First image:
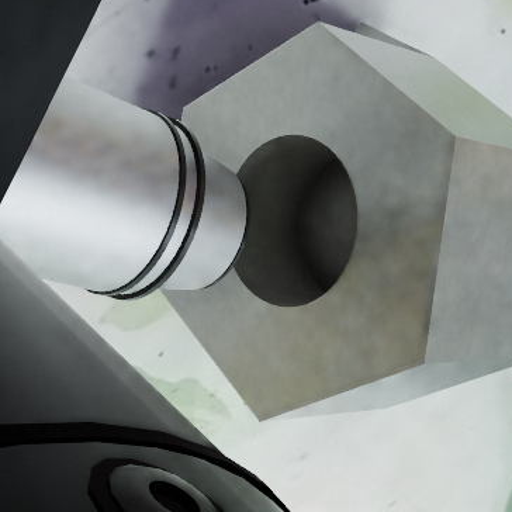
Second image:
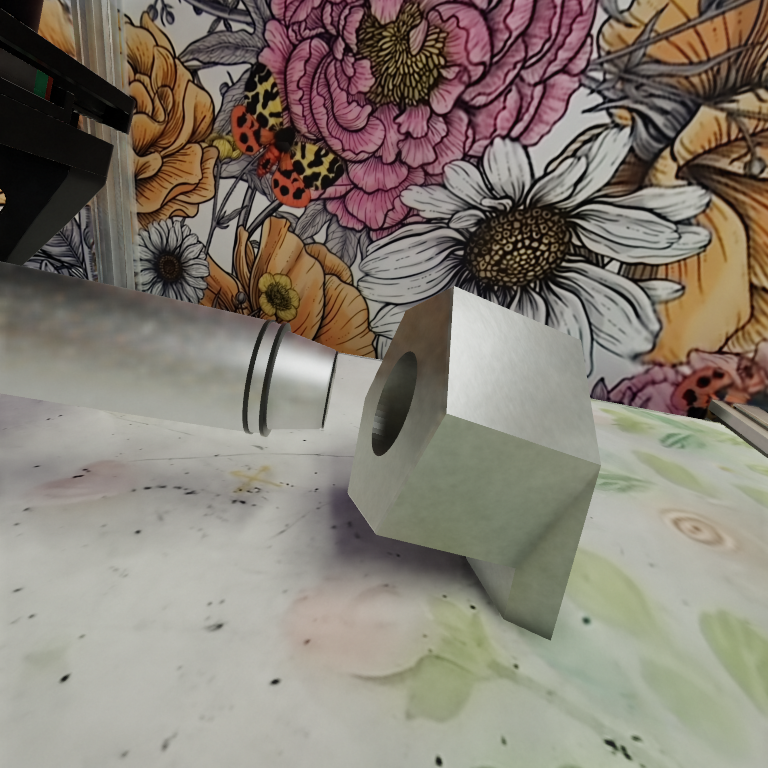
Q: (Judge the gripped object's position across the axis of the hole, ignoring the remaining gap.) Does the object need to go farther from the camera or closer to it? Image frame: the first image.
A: Closer to the camera, by 2.5 mm.

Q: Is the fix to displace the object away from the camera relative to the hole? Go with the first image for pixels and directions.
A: No

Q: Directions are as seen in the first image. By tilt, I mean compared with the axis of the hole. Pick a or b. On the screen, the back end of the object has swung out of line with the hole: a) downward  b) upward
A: b

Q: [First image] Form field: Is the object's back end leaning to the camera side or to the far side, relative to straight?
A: The back end leans 6° to the far side.

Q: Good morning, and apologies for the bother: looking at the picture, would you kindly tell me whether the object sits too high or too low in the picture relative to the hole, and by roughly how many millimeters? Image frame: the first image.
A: Too low, by 3.1 mm

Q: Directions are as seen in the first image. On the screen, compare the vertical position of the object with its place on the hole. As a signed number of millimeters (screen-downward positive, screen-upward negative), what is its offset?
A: +3.1 mm

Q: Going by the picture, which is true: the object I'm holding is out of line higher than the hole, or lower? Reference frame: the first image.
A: lower
